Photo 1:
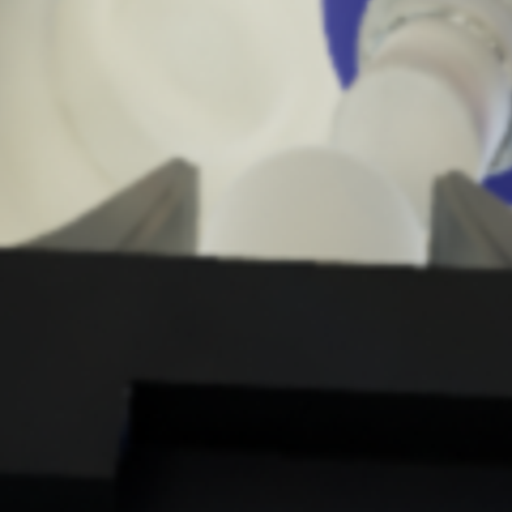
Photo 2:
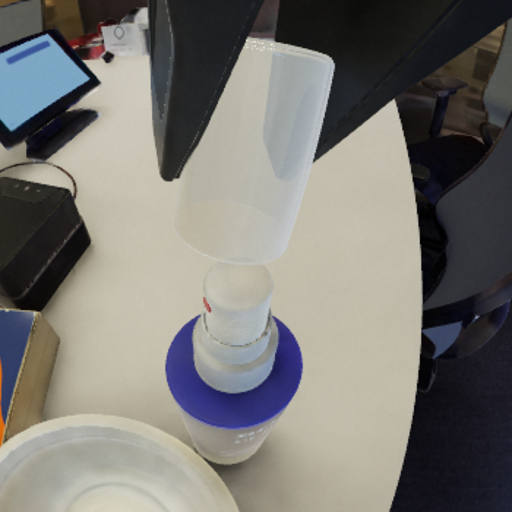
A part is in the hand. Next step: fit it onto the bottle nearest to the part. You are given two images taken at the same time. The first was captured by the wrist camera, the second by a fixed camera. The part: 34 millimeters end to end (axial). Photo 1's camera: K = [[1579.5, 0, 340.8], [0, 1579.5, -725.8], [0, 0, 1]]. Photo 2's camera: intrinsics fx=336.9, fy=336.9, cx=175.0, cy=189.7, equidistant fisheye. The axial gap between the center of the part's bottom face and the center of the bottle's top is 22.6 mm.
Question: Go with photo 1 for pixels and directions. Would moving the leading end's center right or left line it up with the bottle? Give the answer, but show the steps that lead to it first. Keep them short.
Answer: Leading end at (313, 271), bottle at (403, 151)
Gap along the axis ≈ 22.6 mm
Pushed straight on, it lands at (372, 178)
Its miss has a component of 31.3 px left
Scale that way ≈ 8.85 px/mm
Offset = 31.3 / 8.85 = 3.5 mm
Answer: right
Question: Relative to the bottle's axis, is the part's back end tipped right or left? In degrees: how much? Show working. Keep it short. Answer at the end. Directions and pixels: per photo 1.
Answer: Leading end at (313, 271)
10 mm back along its center line: (311, 310)
If it were straight, that would be at (280, 322)
The difference has a component of 29.3 px right
At about 10.62 px/mm, that's 29.3 / 10.62 = 2.8 mm
Its back end leans asin(2.8 / 10) = 16° that way, so its leading end points left
Answer: 16° right
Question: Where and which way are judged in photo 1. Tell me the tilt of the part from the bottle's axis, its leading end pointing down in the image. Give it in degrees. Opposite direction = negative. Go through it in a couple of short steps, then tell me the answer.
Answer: Leading end at (313, 271)
10 mm back along its center line: (311, 310)
If it were straight, that would be at (280, 322)
The difference has a component of 13.9 px up in the image
At about 11.97 px/mm, that's 13.9 / 11.97 = 1.2 mm
Its back end leans asin(1.2 / 10) = 7° that way, so its leading end points down in the image
Answer: 7
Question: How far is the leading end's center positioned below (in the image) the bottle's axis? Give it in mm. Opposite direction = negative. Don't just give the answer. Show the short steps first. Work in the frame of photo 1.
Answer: Leading end at (313, 271), bottle at (403, 151)
Gap along the axis ≈ 22.6 mm
Pushed straight on, it lands at (372, 178)
Its miss has a component of 30.5 px down in the image
Scale that way ≈ 9.73 px/mm
Offset = 30.5 / 9.73 = 3.1 mm
Answer: 3.1
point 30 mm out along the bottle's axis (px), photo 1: (326, 276)
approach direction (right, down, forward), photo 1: [0.28, 0.14, 0.95]
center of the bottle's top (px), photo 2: (238, 281)
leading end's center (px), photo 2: (231, 228)
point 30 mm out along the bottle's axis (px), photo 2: (240, 183)
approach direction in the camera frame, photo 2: [0.11, 0.79, 0.60]
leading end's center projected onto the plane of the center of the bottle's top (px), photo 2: (230, 296)
